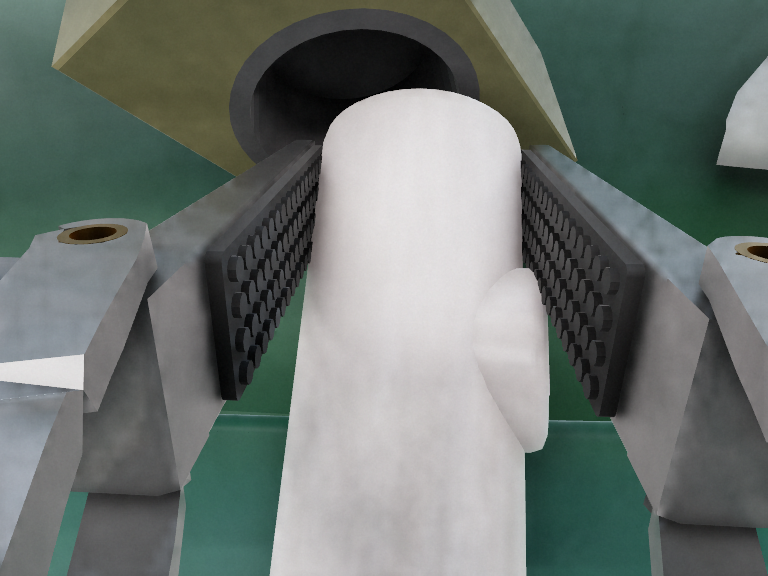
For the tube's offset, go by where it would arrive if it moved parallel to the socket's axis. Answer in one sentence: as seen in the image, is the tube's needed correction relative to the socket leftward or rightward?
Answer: Its needed correction is leftward.

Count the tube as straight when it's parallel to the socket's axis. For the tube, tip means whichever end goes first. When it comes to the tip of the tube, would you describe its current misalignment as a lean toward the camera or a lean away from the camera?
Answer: Toward

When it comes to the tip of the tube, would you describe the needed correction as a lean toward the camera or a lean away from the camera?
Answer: Away

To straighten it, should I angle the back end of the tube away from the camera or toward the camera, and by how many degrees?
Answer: Toward the camera, 7 degrees

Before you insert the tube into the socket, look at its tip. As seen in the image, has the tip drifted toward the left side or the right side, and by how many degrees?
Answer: The right side, 11 degrees

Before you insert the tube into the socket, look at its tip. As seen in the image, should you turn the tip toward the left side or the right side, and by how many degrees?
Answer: The left side, 11 degrees

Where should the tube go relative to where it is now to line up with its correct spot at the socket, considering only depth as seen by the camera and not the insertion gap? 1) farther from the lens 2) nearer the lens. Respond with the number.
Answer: 2

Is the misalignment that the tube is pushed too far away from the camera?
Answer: Yes
